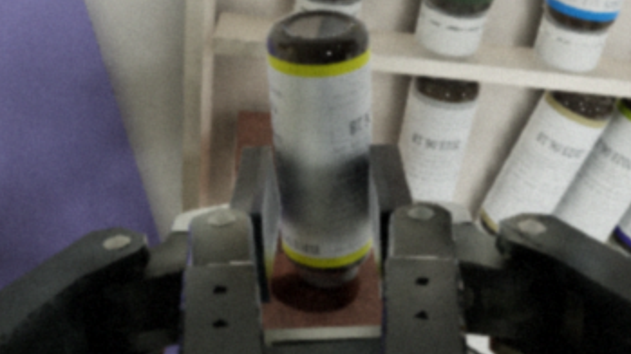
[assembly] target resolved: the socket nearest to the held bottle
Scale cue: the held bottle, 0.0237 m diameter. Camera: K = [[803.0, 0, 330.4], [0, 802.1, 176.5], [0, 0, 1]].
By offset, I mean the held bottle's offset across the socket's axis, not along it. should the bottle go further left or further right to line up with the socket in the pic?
further left
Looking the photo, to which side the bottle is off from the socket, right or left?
Right
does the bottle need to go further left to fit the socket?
yes
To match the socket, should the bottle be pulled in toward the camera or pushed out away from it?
Pushed out
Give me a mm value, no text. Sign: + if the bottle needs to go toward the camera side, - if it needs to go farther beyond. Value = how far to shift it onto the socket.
-1.3
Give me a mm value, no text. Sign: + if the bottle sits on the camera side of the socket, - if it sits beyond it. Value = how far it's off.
1.3
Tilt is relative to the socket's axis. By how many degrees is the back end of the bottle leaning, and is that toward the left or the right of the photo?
10°, toward the left.
